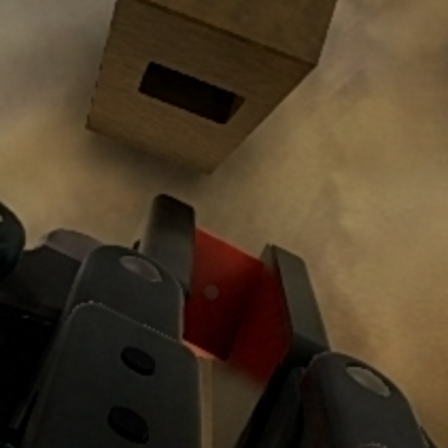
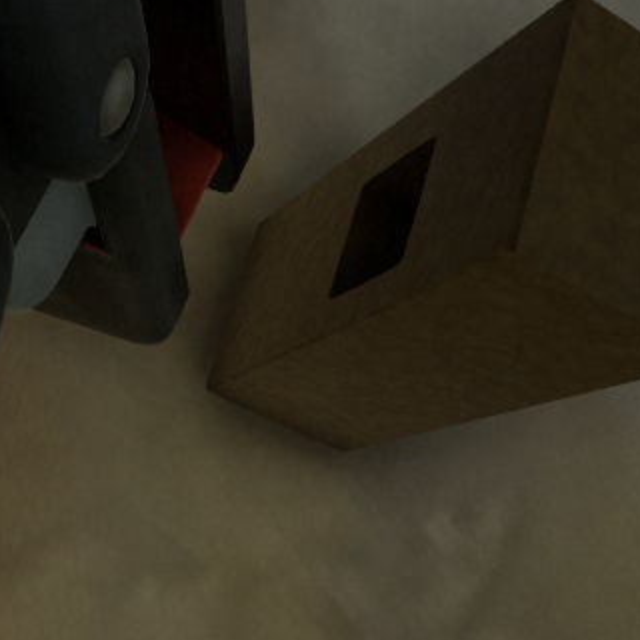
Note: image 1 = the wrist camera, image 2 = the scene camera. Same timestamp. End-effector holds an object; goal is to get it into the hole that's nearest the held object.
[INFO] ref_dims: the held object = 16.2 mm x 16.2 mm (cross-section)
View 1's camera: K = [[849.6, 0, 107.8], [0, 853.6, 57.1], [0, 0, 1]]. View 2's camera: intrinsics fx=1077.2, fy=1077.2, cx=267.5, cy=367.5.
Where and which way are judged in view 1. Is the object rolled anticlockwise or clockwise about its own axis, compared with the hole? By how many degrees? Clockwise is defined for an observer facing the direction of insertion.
Clockwise, 11 deg

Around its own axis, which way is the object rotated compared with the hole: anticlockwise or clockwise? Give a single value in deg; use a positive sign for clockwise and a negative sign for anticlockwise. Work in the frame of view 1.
11

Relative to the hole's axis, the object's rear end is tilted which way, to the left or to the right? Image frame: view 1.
Left

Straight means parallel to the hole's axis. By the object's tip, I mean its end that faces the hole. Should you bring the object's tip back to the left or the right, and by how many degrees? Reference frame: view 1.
The left, 4°

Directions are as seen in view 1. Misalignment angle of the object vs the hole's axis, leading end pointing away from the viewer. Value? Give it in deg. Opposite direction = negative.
0

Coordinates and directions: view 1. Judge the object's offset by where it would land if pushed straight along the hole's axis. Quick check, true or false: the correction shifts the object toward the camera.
True

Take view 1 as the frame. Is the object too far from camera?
Yes

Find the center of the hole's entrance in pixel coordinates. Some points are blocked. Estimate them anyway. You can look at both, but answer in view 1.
[189, 94]

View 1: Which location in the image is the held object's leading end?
[211, 244]

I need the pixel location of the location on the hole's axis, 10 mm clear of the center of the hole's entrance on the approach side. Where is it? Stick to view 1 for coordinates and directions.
[170, 147]

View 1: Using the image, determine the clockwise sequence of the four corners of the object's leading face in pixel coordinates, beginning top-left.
[153, 225], [186, 219], [274, 266], [233, 267]

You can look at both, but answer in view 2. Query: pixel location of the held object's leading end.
[176, 222]

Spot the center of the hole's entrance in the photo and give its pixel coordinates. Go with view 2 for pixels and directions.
[380, 220]

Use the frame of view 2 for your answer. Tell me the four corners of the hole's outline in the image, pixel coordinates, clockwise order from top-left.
[363, 183], [439, 132], [401, 263], [326, 302]

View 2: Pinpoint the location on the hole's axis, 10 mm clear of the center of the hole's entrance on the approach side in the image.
[308, 181]

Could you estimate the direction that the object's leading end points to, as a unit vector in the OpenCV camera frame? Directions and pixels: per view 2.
[0.84, 0.46, 0.30]

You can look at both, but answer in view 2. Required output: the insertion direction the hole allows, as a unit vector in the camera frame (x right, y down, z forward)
[0.86, 0.40, 0.33]

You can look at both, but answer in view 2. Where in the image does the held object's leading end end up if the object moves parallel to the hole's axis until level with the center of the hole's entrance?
[352, 309]

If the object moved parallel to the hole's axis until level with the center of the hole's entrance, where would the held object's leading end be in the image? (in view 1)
[252, 120]
